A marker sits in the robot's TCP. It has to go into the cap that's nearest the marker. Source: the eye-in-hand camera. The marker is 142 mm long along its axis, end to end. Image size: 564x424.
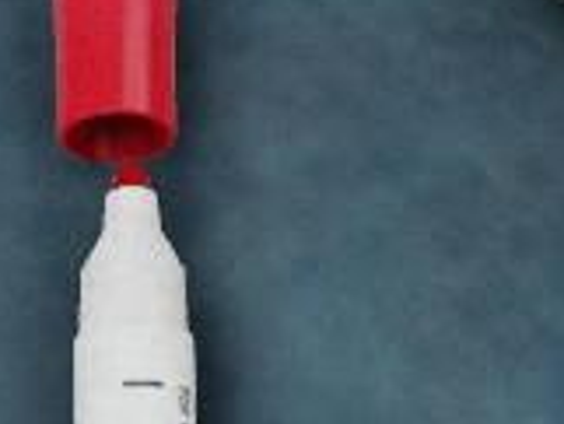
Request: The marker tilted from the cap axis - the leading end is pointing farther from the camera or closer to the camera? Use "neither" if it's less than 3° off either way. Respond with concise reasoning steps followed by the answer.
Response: If it were straight, the marker would be seen about 62° from end-on
It's seen about 61° from end-on
Its tail end leans 62 - 61 = 1° closer to the camera, so its leading end points farther from the camera
Final answer: neither
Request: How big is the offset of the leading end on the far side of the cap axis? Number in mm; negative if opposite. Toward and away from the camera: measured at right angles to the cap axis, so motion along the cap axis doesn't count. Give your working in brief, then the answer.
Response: Leading end at [131, 158], cap at [117, 138]
Gap along the axis ≈ 4.0 mm
Pushed straight in, it lands at [130, 132]
Its miss has a component of 5.4 px closer to the camera
Scale that way ≈ 3.55 px/mm
Offset = 5.4 / 3.55 = 1.5 mm
Final answer: -1.5
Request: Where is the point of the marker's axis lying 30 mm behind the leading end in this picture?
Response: [134, 370]
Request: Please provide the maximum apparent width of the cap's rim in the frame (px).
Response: 103 px
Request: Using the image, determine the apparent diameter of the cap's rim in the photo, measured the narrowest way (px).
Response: 47 px
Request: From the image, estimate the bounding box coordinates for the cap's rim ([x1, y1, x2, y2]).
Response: [65, 113, 168, 160]
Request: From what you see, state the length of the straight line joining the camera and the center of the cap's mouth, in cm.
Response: 15.5 cm
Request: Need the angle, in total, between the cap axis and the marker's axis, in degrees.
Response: 1°
